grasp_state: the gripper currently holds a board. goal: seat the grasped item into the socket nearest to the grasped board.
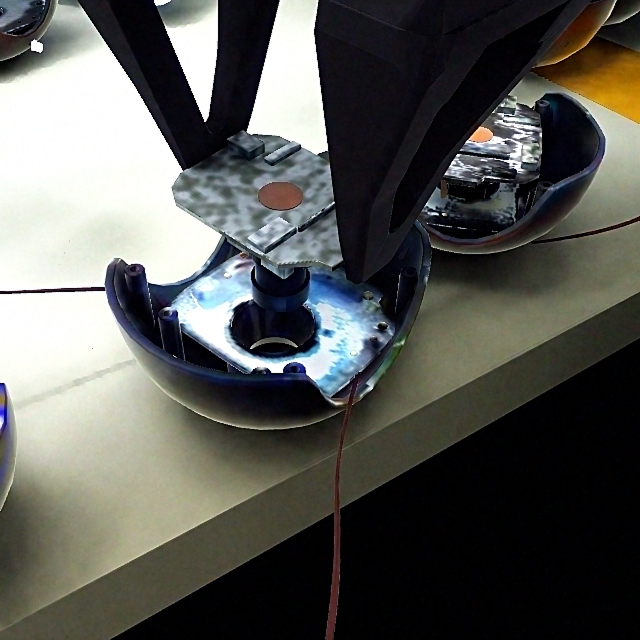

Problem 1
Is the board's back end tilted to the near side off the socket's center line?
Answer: yes
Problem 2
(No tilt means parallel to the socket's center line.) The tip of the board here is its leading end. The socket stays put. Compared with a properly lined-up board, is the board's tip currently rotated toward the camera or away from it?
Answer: The tip is rotated 4° away from the camera.
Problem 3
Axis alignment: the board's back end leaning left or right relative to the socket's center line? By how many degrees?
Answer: right, 1°
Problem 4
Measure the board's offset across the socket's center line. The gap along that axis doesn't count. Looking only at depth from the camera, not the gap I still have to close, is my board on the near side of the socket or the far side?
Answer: It's on the far side.
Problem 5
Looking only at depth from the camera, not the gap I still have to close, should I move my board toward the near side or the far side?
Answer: Toward the near side.
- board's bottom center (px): (280, 292)
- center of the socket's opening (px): (273, 322)
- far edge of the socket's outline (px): (272, 294)
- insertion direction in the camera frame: [-0.02, 0.73, 0.69]
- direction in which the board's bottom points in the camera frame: [-0.04, 0.68, 0.74]
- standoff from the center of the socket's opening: 1.01 cm
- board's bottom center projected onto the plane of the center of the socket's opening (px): (280, 318)
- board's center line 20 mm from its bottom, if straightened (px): (279, 234)
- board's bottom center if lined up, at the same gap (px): (272, 295)
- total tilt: 4°
